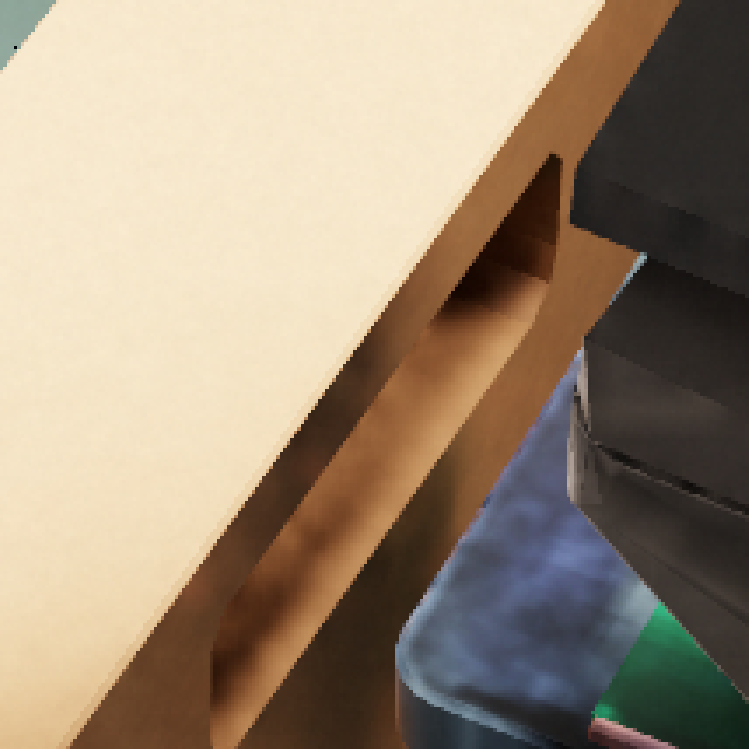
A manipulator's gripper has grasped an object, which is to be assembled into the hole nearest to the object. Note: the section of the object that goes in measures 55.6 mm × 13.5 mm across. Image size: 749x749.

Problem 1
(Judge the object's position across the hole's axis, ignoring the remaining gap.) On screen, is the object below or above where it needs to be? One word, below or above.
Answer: above
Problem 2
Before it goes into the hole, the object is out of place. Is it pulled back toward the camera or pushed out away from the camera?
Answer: Pulled back
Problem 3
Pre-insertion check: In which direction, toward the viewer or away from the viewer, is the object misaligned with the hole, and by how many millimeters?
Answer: Toward the viewer, 2 mm
